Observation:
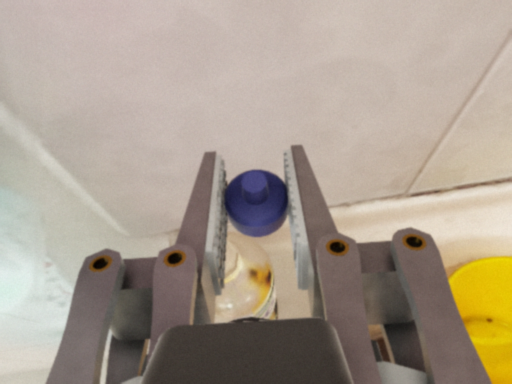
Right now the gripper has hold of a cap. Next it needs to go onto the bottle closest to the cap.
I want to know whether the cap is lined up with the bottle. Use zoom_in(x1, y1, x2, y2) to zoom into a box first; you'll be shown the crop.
zoom_in(160, 110, 350, 300)
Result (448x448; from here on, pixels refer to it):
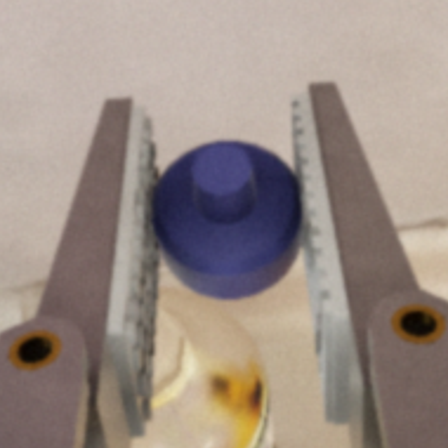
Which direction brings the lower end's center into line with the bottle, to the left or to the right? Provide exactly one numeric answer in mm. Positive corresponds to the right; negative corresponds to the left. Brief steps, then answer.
Lower end at [230, 231], bottle at [135, 346]
Gap along the axis ≈ 38.8 mm
Pushed straight on, it lands at [242, 306]
Its miss has a component of 114.2 px to the right
Scale that way ≈ 4.79 px/mm
Offset = 114.2 / 4.79 = 23.8 mm
So: -23.8
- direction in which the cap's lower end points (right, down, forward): [0.06, 0.47, 0.88]
